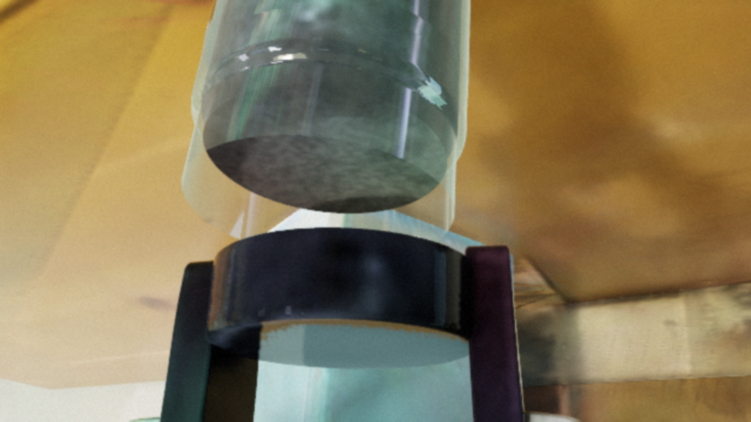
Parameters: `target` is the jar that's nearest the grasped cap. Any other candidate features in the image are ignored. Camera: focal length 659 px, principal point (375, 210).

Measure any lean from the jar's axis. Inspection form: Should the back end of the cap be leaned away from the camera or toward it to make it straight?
The back end should be leaned 3.6° toward the camera.
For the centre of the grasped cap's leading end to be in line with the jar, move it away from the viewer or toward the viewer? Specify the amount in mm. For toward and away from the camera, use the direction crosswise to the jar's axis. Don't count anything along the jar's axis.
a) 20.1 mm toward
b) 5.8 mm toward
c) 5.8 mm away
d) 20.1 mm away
a
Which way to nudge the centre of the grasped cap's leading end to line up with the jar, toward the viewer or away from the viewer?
toward
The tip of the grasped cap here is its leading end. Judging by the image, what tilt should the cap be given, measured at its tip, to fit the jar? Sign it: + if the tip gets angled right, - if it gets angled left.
3.6°
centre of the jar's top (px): (325, 159)
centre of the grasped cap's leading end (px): (346, 272)
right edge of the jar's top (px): (445, 174)
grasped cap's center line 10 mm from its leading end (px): (343, 330)
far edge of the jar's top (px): (321, 212)
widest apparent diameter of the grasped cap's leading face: 263 px
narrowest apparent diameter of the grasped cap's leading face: 78 px
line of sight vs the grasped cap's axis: 73.1°
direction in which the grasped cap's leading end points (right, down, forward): [0.03, -0.92, 0.38]
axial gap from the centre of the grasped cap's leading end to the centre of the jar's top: 10.1 mm
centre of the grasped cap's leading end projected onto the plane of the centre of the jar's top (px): (352, 220)
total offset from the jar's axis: 20.8 mm
